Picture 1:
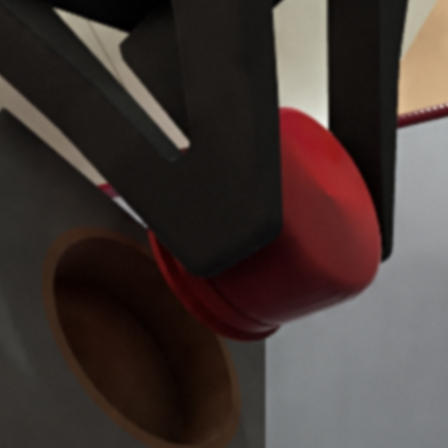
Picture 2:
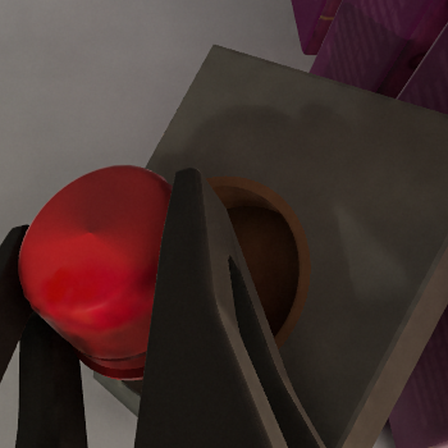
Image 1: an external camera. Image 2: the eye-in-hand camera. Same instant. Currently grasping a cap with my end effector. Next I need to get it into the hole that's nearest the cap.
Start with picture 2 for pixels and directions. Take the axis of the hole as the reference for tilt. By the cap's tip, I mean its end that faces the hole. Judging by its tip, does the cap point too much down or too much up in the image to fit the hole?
down

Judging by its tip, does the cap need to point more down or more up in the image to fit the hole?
up
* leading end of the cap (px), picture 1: (218, 245)
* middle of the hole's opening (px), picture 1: (149, 334)
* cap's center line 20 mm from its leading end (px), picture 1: (322, 193)
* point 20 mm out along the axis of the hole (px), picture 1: (239, 266)
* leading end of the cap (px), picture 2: (149, 296)
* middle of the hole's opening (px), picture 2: (207, 276)
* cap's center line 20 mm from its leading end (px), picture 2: (93, 237)
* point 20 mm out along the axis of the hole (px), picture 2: (155, 248)
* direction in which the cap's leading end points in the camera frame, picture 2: [0.42, 0.55, 0.72]
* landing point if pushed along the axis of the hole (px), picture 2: (192, 315)
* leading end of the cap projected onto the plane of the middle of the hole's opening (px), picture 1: (149, 299)

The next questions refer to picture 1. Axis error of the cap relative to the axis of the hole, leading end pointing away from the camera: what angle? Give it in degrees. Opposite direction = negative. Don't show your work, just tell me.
11

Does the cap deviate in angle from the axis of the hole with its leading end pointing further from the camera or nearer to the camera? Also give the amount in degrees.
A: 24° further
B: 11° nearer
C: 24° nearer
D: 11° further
D
